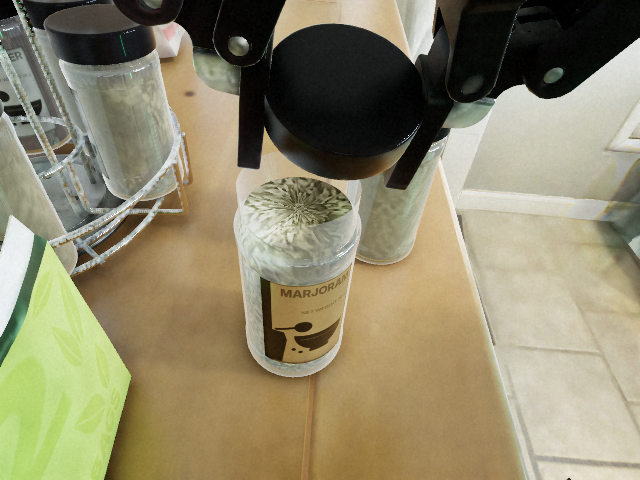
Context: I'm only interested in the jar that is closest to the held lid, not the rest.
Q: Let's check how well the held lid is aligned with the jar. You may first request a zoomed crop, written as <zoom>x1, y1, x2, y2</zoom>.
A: <zoom>130, 20, 480, 370</zoom>
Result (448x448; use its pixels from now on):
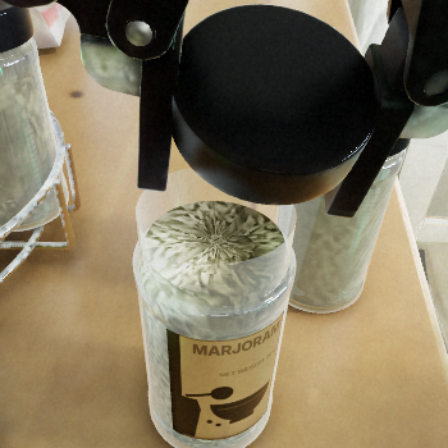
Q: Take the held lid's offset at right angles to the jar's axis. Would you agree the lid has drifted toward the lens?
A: No
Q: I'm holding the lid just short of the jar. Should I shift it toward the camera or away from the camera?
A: I should shift it toward the camera.
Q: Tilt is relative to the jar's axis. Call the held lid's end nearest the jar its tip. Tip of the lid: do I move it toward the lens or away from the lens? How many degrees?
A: Toward the lens, 23°
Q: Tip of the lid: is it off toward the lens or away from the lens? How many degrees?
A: Away from the lens, 23°
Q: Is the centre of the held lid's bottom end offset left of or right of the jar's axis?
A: right
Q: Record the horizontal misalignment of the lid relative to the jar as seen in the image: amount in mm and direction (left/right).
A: 10 mm right
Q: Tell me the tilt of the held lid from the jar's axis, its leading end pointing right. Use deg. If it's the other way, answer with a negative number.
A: -7
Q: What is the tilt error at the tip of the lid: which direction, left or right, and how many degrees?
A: Left, 7°
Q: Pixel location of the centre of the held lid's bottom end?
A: (266, 120)
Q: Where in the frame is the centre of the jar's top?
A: (215, 242)
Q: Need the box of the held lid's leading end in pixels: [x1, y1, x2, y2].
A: [168, 46, 359, 206]
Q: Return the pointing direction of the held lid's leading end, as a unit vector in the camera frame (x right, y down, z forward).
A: [-0.16, 0.37, 0.92]
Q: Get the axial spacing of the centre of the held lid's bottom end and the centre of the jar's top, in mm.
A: 32
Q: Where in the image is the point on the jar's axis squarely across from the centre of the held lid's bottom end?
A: (219, 130)
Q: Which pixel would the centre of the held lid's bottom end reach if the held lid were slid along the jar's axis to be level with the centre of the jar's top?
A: (255, 230)
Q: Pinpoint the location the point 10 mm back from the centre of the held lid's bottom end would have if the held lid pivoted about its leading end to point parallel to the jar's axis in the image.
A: (270, 77)
